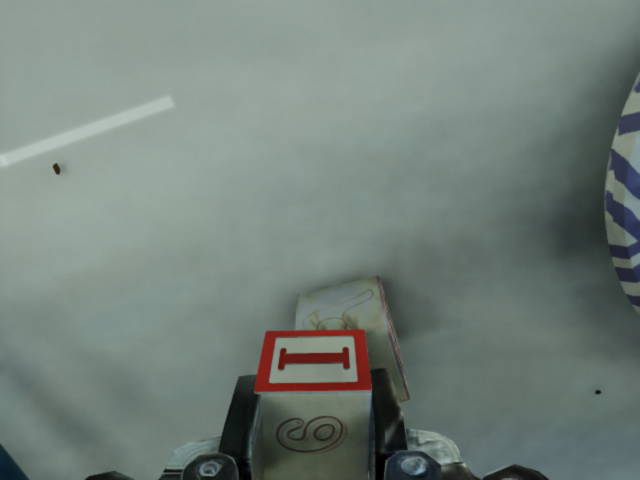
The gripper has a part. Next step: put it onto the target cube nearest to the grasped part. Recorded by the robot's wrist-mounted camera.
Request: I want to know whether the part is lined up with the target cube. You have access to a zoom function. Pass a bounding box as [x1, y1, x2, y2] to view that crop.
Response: [110, 160, 430, 480]
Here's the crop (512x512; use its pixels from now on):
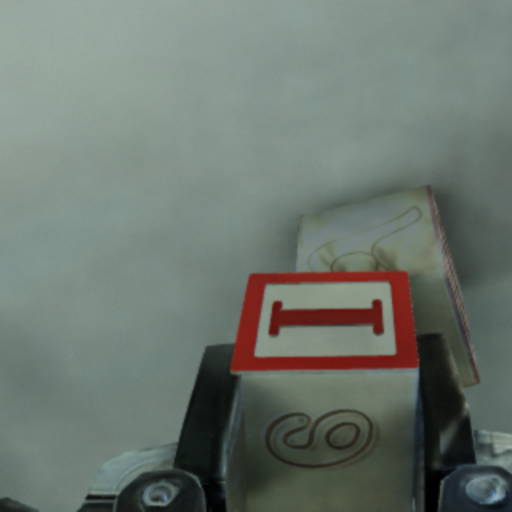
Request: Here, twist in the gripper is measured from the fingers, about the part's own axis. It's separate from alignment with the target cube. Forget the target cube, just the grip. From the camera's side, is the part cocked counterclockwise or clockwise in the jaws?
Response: clockwise
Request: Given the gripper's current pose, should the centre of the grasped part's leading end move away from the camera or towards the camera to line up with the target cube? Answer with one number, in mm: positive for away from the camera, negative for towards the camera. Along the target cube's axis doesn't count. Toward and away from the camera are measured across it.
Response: 4.3
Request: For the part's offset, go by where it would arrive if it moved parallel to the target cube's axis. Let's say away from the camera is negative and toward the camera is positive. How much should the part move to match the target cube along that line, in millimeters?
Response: -4.3 mm
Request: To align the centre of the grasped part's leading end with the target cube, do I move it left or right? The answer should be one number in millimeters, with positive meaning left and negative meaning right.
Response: -11.9
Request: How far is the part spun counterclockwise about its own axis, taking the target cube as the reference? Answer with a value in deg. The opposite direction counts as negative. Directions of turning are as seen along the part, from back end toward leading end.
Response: -17
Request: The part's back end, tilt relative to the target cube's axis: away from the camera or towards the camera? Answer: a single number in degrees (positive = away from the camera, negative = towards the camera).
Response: -5
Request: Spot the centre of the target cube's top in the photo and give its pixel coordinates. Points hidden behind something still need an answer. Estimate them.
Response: [390, 346]
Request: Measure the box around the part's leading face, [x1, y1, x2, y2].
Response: [248, 270, 407, 405]
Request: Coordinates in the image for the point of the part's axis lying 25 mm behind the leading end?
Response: [327, 428]
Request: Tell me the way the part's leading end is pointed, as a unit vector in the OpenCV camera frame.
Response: [0.00, -0.37, 0.93]
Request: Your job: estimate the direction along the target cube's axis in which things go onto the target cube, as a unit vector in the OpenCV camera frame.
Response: [-0.01, -0.44, 0.90]
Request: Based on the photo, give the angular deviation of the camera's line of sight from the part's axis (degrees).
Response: 35 degrees
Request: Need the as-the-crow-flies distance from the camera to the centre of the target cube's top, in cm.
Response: 18.0 cm
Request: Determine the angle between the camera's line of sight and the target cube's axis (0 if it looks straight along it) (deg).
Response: 40 degrees
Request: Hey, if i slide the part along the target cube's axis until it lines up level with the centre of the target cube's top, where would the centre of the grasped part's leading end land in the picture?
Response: [328, 331]
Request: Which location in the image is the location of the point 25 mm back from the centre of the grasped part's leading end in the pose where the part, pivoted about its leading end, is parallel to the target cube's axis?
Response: [328, 438]
